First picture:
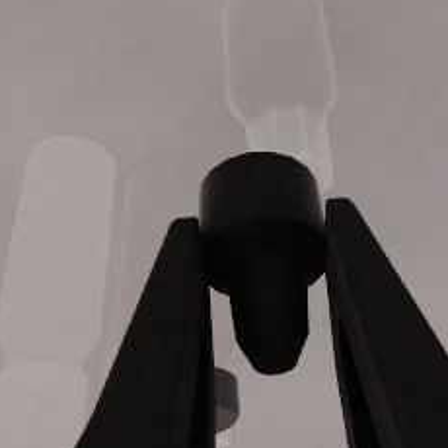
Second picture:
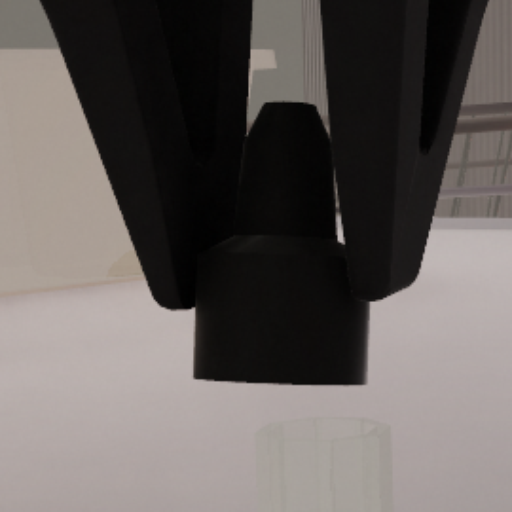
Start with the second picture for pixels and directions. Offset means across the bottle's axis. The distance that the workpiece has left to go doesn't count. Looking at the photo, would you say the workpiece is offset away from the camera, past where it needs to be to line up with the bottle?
Yes

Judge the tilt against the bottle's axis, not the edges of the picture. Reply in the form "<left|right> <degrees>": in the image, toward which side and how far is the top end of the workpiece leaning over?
right 3

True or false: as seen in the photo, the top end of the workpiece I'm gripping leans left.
False

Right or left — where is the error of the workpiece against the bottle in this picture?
Left

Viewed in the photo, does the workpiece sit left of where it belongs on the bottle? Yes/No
Yes

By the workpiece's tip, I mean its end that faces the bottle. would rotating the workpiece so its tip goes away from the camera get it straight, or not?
yes

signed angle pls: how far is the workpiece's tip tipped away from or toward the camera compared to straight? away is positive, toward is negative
-8°

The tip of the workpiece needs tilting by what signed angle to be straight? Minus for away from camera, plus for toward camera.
-8°
